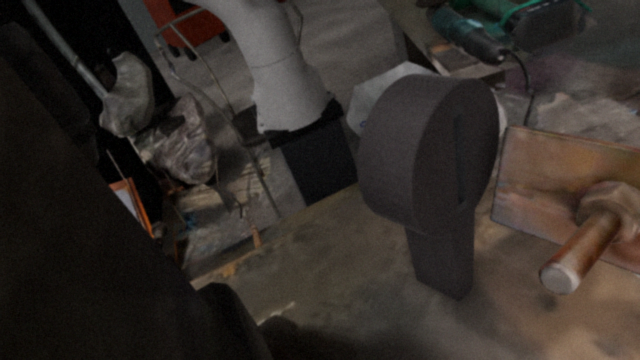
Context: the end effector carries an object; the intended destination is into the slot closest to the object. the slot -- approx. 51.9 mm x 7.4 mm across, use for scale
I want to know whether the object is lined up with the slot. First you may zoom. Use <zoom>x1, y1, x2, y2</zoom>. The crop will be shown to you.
<zoom>410, 40, 640, 270</zoom>
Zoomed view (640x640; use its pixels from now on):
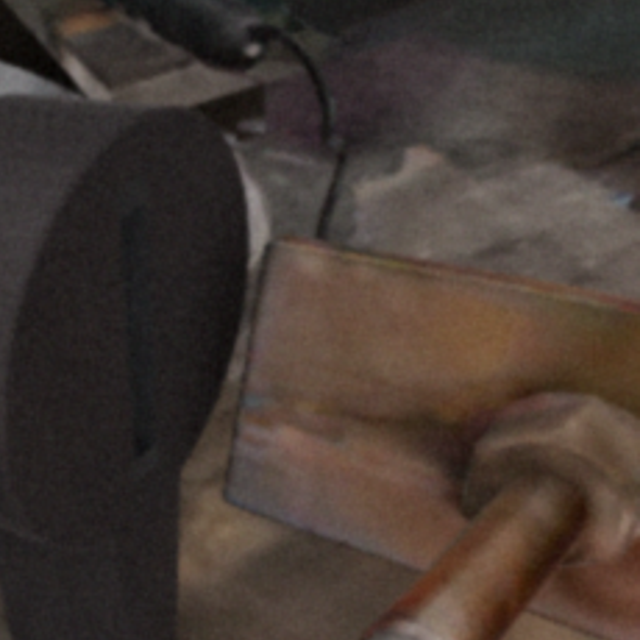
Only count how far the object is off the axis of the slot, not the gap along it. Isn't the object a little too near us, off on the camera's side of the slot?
No
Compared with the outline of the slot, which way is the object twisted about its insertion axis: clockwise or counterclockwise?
It's twisted clockwise.
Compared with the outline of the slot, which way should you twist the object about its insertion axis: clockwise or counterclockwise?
Twist it counterclockwise.
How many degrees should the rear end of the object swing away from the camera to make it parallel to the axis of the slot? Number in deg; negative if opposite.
-1
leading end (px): [247, 373]
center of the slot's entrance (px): [140, 338]
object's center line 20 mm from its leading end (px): [366, 405]
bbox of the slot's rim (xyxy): [121, 200, 156, 462]
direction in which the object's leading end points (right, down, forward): [-0.67, -0.28, 0.69]
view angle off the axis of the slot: 63 degrees
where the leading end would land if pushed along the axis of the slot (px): [159, 351]
